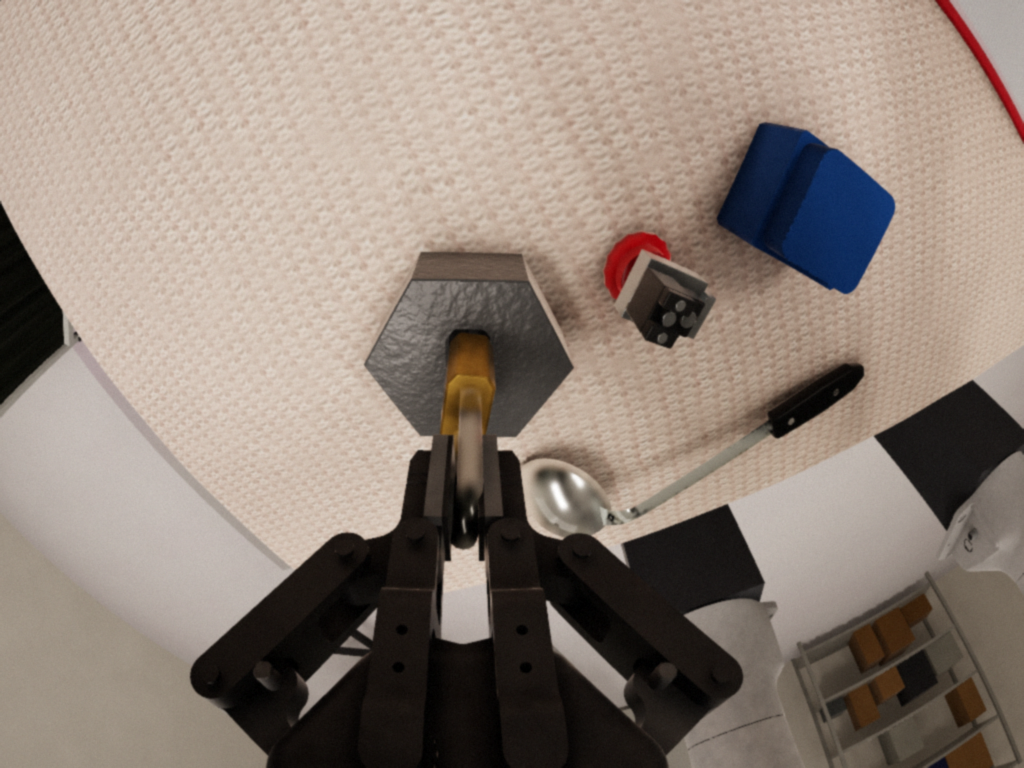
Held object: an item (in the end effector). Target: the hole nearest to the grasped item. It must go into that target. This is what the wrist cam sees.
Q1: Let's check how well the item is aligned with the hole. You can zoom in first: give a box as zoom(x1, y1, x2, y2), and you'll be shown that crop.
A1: zoom(310, 250, 620, 560)
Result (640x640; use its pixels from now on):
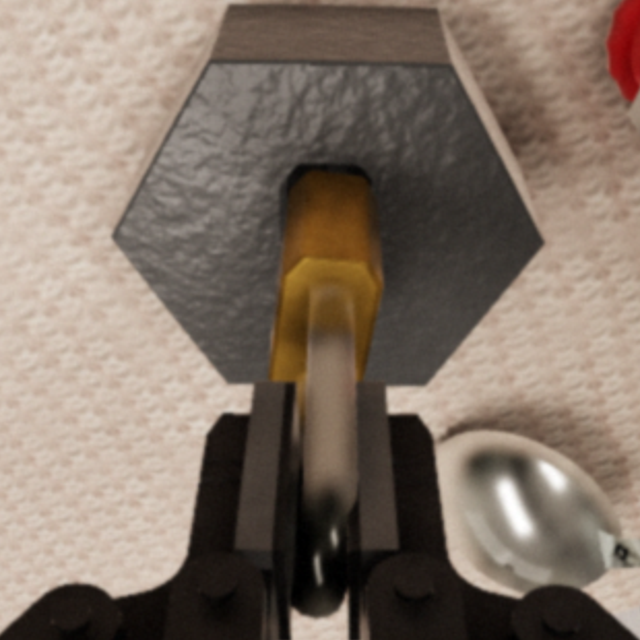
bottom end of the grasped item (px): (325, 244)
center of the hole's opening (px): (327, 241)
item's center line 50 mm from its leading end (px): (322, 405)
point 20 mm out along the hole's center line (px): (326, 294)
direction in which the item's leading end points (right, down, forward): [-0.07, -0.57, 0.82]
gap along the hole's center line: 0.4 cm
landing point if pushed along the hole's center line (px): (325, 235)
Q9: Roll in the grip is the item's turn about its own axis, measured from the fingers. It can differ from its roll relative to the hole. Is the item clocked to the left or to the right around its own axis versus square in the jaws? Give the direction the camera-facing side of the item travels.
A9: right
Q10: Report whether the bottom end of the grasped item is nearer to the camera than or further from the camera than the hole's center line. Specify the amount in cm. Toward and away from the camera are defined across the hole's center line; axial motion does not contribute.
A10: nearer, 0.2 cm
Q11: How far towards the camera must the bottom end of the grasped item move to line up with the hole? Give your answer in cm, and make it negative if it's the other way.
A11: -0.2
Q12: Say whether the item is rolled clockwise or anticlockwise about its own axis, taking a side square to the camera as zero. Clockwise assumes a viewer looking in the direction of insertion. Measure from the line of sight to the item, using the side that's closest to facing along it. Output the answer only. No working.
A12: clockwise
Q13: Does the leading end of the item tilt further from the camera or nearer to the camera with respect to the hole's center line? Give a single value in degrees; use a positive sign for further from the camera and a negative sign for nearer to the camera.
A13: -1
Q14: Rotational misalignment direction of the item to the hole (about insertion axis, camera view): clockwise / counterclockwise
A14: clockwise
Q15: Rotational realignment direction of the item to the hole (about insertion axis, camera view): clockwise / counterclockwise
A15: counterclockwise
